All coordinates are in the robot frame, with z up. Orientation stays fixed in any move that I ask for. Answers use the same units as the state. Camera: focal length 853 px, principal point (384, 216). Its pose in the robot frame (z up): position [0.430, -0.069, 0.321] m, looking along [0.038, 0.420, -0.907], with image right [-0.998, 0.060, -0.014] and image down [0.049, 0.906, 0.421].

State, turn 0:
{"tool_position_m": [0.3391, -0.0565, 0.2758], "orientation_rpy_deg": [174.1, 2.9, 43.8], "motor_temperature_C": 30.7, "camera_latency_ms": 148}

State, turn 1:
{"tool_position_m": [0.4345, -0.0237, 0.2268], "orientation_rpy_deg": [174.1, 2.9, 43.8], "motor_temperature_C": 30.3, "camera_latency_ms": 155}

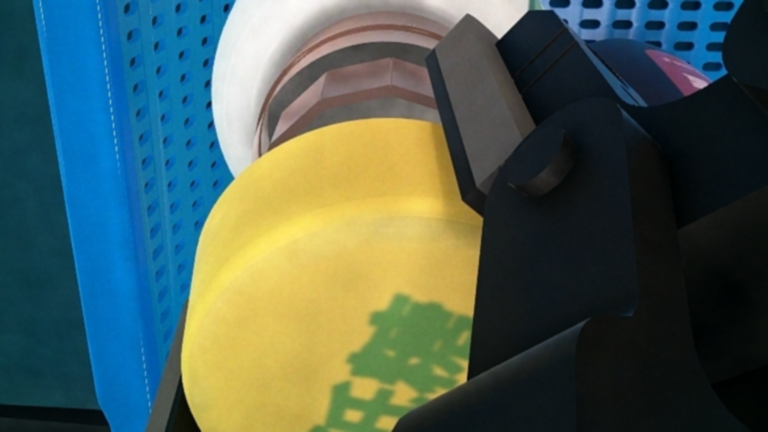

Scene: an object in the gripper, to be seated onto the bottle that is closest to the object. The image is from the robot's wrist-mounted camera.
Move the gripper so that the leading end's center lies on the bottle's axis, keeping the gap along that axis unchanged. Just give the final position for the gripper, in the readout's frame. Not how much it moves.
[0.4342, -0.0232, 0.2268]
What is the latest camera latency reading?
155 ms
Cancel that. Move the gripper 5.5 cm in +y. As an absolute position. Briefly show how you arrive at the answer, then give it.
Now at [0.4345, -0.0237, 0.2268]
Move by [0.0000, 0.0550, 0.0000]
x: 0.4345 + 0.0000 = 0.4345
y: -0.0237 + 0.0550 = 0.0313
z: 0.2268 + 0.0000 = 0.2268
So: [0.4345, 0.0313, 0.2268]
